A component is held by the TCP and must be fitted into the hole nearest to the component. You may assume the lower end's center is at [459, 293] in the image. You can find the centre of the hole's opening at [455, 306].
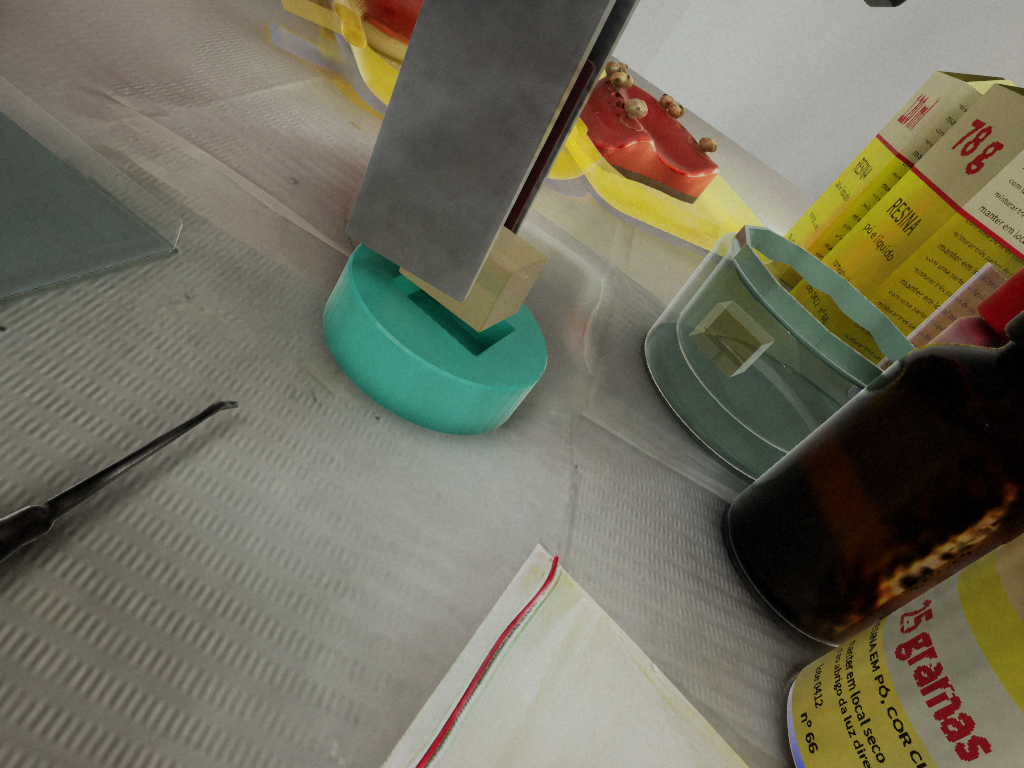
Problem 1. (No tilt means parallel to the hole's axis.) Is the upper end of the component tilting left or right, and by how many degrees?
Left, 6 degrees

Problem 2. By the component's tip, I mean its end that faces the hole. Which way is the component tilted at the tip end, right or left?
Right

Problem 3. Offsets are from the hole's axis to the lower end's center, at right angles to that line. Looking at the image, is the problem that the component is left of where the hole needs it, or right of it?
It's left of it.

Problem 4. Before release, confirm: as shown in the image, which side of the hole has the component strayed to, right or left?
Left

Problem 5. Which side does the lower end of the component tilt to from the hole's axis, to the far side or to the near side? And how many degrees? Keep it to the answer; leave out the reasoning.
near side, 1°

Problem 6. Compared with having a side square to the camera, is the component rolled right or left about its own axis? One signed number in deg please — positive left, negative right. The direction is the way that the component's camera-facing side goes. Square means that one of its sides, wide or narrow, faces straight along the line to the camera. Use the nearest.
21

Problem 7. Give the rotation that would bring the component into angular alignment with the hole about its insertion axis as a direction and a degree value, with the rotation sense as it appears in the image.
anticlockwise 2 deg

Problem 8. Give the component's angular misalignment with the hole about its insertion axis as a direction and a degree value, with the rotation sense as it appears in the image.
clockwise 2 deg
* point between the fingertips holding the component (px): [433, 242]
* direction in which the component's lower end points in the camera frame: [-0.44, 0.73, 0.52]
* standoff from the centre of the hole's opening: 3.6 mm
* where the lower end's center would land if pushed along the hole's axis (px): [451, 306]
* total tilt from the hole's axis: 6°
